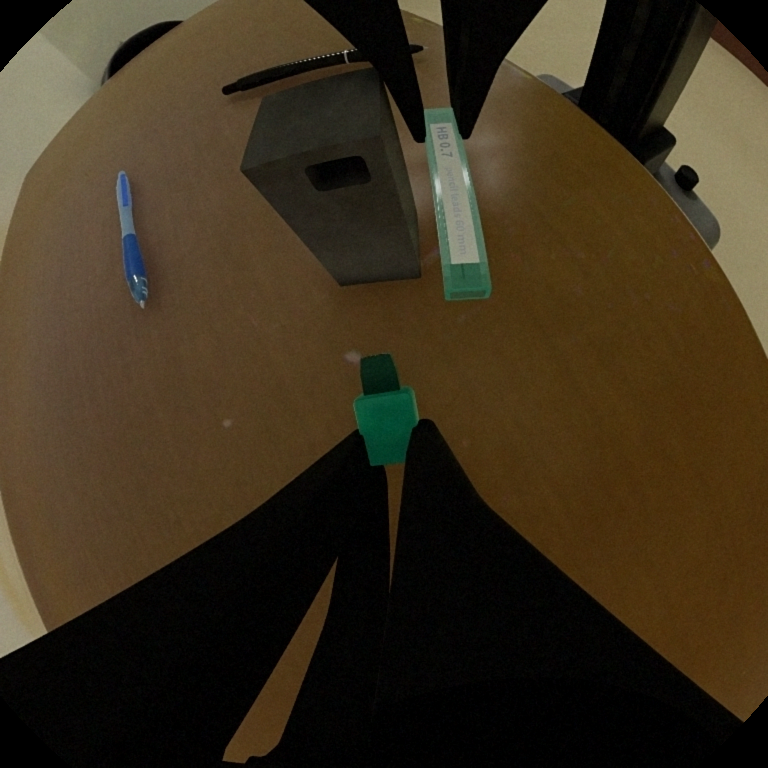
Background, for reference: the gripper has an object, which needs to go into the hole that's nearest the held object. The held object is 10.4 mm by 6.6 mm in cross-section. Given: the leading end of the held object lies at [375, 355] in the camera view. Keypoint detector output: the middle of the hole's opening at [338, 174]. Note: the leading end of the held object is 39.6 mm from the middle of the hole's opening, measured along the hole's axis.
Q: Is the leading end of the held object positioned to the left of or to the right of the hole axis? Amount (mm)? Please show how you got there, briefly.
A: Leading end at [375, 355], hole at [338, 174]
Gap along the axis ≈ 39.6 mm
Pushed straight in, it lands at [374, 179]
Its miss has a component of 36.5 px to the right
Scale that way ≈ 4.67 px/mm
Offset = 36.5 / 4.67 = 7.8 mm
Answer: 7.8 mm right
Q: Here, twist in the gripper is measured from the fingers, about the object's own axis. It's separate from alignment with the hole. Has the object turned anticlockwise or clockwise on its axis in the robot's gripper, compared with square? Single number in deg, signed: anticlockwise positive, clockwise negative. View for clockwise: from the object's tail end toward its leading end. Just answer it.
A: 2
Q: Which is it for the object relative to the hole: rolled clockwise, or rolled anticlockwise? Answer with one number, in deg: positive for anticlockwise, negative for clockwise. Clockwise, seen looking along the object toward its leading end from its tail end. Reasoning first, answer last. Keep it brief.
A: Across its leading end, its midline runs from [359, 358] to [391, 352]
Matched to the hole, that would run from [359, 358] to [391, 352]
So it's rolled about 0°
Answer: 0
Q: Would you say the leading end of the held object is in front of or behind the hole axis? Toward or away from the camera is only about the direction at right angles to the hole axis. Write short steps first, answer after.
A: Leading end at [375, 355], hole at [338, 174]
Gap along the axis ≈ 39.6 mm
Pushed straight in, it lands at [374, 179]
Its miss has a component of 4.2 px away from the viewer
Scale that way ≈ 2.97 px/mm
Offset = 4.2 / 2.97 = 1.4 mm
Answer: behind
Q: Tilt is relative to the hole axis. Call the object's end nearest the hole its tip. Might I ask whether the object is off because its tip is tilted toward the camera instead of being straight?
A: Yes
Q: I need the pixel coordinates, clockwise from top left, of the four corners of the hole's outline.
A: [301, 167], [362, 154], [373, 182], [317, 192]
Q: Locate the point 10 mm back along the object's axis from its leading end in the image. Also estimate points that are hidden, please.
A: [386, 410]
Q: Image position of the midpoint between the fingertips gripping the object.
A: [399, 448]
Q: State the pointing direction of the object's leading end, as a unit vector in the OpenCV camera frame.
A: [-0.19, -0.97, -0.15]
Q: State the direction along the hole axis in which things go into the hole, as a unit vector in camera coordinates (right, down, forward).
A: [-0.01, -0.99, 0.13]
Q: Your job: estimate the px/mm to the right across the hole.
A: 4.7
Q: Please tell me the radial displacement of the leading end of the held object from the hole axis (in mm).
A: 8.0
